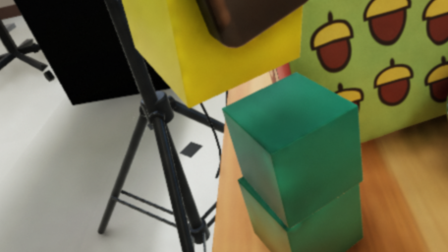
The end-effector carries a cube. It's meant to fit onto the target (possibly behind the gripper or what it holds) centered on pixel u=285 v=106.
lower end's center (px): (214, 52)
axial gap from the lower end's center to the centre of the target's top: 24.8 mm
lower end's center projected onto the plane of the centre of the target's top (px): (238, 132)
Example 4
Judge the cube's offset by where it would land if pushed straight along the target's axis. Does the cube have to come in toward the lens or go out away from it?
out
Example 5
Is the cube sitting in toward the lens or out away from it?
in
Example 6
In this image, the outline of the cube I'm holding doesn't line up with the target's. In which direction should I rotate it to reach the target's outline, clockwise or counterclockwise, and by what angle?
Clockwise, 4°.
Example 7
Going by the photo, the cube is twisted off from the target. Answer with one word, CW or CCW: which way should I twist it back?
CW
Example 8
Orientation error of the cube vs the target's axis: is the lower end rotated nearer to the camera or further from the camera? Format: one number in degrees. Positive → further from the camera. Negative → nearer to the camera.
9
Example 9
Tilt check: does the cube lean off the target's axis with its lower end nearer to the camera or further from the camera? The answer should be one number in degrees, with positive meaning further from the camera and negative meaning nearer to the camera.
9
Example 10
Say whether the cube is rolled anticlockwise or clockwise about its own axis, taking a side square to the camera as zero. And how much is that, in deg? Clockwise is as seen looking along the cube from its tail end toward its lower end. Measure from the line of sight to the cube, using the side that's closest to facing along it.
27° anticlockwise
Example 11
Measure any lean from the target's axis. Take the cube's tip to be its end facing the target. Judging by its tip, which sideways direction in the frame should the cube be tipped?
Right
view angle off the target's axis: 56°
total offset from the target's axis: 16.4 mm
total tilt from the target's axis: 13°
